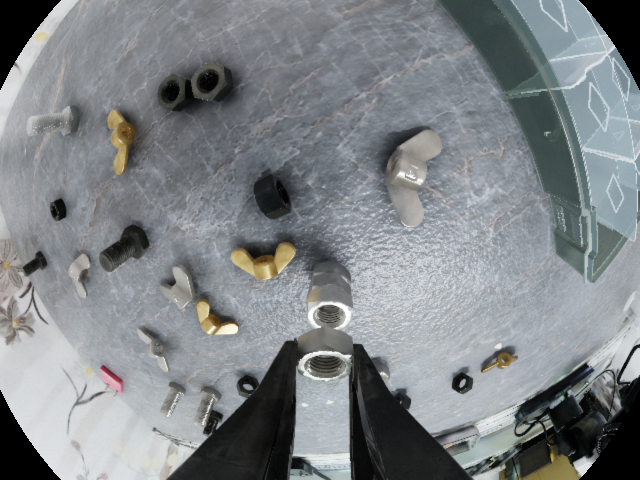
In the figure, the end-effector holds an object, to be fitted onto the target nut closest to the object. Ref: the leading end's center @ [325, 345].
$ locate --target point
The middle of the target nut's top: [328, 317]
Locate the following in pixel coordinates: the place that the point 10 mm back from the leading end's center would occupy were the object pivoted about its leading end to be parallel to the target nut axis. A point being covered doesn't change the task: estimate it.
[324, 362]
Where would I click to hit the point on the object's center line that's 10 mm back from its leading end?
[325, 362]
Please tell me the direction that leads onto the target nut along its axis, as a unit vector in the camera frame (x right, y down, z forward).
[0.05, -0.40, 0.91]
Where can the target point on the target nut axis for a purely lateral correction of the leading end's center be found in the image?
[328, 347]
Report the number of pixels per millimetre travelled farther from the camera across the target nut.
1.4
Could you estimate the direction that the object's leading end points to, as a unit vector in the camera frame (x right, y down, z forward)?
[0.02, -0.40, 0.92]
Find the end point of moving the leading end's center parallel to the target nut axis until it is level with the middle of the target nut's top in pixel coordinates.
[326, 315]
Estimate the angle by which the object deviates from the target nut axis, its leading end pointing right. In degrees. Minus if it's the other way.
-1
